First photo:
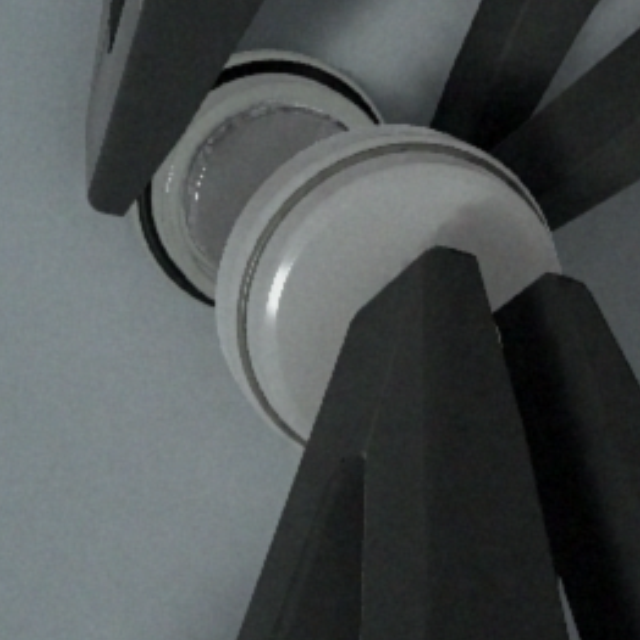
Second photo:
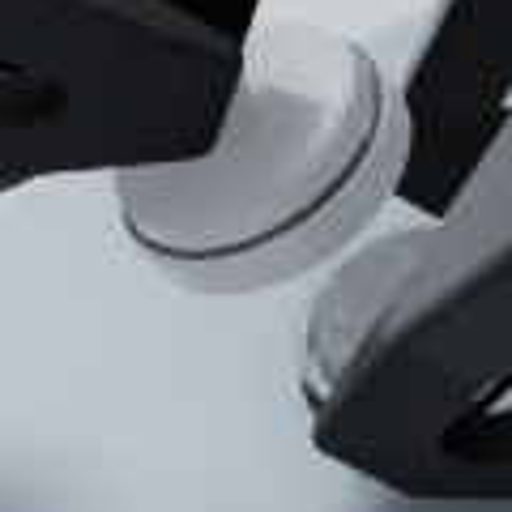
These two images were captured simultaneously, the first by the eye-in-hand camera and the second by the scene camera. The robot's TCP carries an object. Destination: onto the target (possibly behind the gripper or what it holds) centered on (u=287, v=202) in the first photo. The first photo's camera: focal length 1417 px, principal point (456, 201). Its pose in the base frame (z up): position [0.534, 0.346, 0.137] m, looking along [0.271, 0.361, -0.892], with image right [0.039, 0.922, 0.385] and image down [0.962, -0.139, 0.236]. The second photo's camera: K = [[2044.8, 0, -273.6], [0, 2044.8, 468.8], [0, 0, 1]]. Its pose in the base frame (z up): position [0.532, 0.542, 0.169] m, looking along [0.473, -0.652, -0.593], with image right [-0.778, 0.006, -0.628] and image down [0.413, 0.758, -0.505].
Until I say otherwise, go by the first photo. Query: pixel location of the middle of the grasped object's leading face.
(381, 289)
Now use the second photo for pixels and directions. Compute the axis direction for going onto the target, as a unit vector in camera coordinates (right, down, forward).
[0.63, 0.50, 0.59]
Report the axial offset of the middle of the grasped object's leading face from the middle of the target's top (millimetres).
26 mm
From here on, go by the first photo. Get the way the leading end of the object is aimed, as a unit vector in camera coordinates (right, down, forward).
[-0.36, -0.22, 0.91]
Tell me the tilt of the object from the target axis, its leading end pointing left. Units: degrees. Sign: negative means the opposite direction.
-1.3
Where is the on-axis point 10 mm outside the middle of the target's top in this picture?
(316, 226)
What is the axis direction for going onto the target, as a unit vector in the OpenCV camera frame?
[-0.38, -0.24, 0.89]
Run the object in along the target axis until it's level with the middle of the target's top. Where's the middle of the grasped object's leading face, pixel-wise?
(297, 216)
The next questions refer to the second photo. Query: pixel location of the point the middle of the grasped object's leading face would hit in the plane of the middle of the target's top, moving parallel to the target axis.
(383, 319)
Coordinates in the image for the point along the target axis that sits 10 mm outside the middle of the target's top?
(355, 254)
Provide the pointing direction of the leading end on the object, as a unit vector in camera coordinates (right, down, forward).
[0.61, 0.53, 0.59]
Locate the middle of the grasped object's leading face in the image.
(273, 180)
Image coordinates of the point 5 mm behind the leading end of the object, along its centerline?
(250, 150)
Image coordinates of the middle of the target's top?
(396, 306)
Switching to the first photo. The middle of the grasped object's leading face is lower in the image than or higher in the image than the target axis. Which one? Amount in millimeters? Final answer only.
Lower, 2 mm
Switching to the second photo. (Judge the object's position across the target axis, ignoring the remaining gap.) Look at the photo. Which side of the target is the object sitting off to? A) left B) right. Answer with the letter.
A
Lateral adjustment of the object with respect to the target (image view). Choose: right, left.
Right
